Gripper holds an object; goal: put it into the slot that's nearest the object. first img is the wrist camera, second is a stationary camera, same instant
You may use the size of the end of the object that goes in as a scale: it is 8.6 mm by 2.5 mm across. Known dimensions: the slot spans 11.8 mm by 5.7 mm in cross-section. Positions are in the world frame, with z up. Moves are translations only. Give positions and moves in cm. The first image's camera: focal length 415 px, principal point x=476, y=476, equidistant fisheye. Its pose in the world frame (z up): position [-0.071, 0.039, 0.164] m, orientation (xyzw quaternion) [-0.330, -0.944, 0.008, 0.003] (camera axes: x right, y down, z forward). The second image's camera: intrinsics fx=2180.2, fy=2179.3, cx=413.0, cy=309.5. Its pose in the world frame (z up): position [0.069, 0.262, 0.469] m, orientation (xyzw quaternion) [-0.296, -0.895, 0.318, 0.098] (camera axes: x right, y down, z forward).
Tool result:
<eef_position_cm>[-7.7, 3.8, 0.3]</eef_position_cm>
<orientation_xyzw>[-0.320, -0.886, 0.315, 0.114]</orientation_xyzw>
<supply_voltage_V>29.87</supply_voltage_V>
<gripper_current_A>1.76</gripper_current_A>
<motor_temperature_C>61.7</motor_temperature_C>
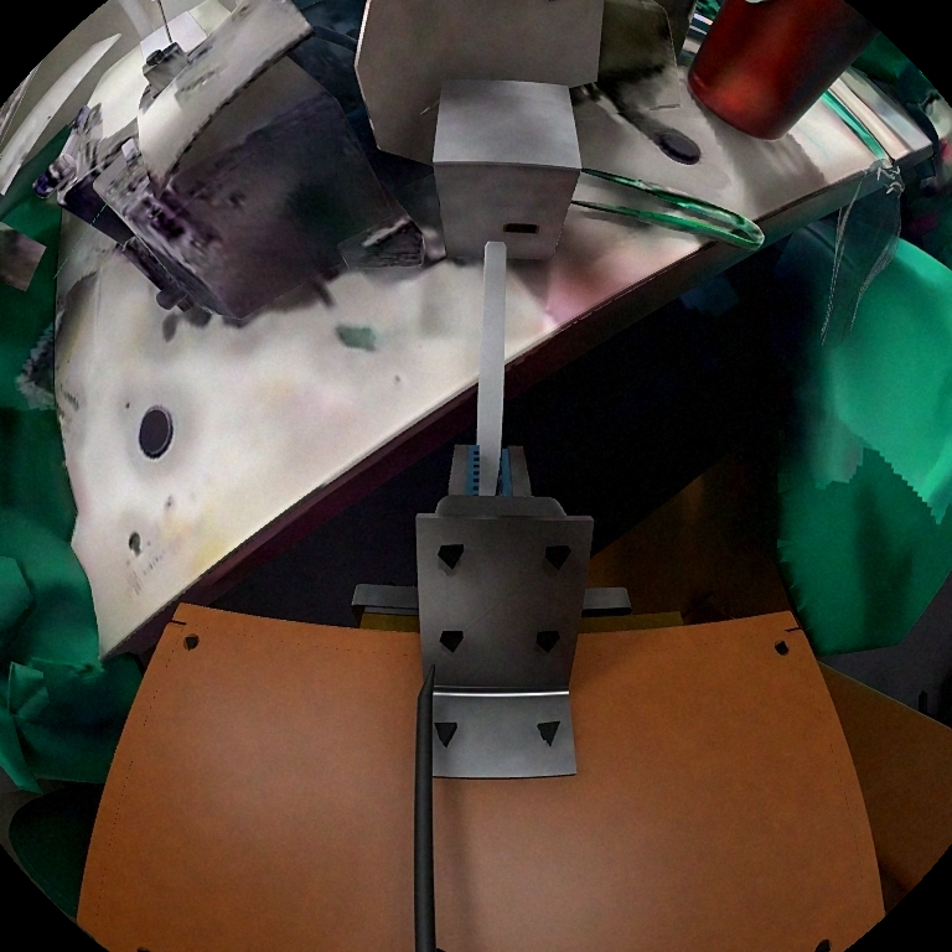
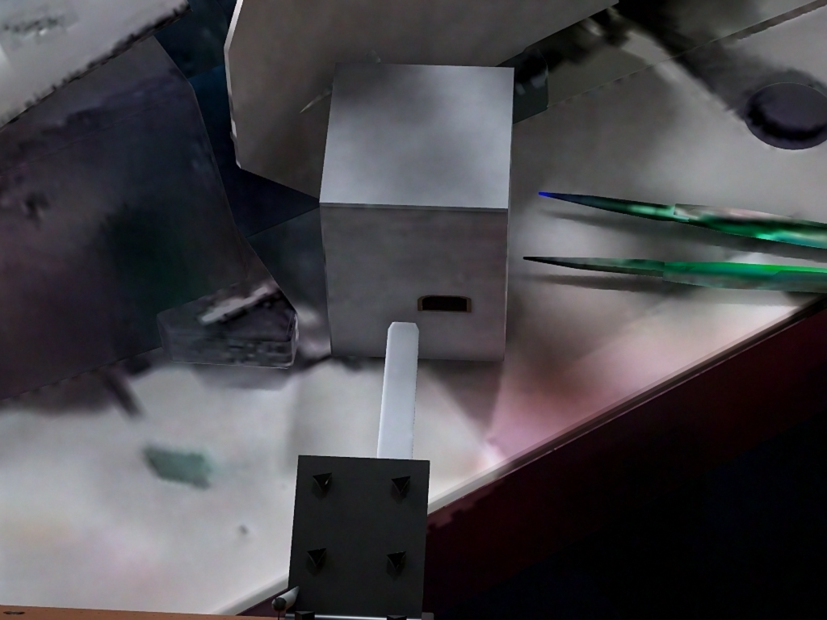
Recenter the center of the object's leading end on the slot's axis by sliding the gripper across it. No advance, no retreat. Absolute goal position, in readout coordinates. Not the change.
[-8.5, 4.4, 0.1]
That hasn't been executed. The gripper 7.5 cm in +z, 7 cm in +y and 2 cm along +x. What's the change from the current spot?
[2.0, 7.0, 7.5]
